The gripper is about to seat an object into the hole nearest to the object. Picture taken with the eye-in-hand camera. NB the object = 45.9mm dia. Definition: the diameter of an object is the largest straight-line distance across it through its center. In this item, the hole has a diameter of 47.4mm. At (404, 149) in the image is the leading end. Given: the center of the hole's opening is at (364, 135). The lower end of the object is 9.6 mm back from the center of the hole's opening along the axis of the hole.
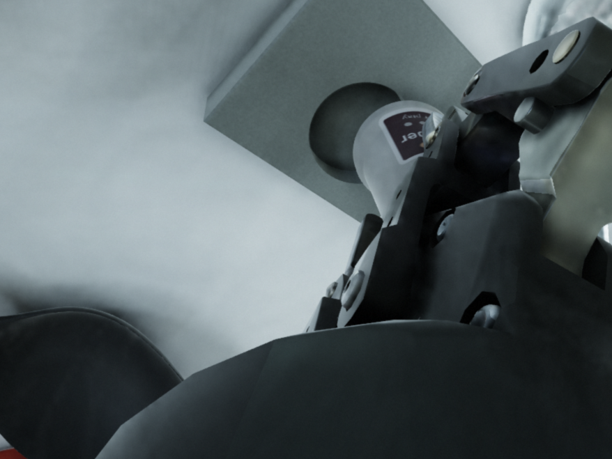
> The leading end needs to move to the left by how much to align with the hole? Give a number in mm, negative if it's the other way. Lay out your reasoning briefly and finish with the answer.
Leading end at (404, 149), hole at (364, 135)
Gap along the axis ≈ 9.6 mm
Pushed straight in, it lands at (398, 141)
Its miss has a component of 34.2 px to the right
Scale that way ≈ 2.19 px/mm
Offset = 34.2 / 2.19 = 15.6 mm
Answer: +15.6

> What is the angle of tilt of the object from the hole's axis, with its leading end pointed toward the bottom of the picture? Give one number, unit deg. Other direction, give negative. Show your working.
Leading end at (404, 149)
10 mm back along its center line: (410, 159)
If it were straight, that would be at (412, 158)
The difference has a component of 1.0 px toward the bottom of the picture
At about 2.17 px/mm, that's 1.0 / 2.17 = 0.5 mm
Its rear end leans asin(0.5 / 10) = 3° that way, so its leading end points toward the top of the picture
Answer: -3

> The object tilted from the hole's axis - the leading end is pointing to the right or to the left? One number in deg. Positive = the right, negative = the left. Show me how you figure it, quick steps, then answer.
Leading end at (404, 149)
10 mm back along its center line: (410, 159)
If it were straight, that would be at (412, 158)
The difference has a component of 2.4 px to the left
At about 2.29 px/mm, that's 2.4 / 2.29 = 1.0 mm
Its rear end leans asin(1.0 / 10) = 6° that way, so its leading end points to the right
Answer: +6

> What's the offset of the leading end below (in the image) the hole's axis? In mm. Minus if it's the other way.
+5.3
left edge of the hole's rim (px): (308, 142)
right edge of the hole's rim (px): (415, 128)
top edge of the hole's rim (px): (360, 82)
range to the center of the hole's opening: 20.7 cm
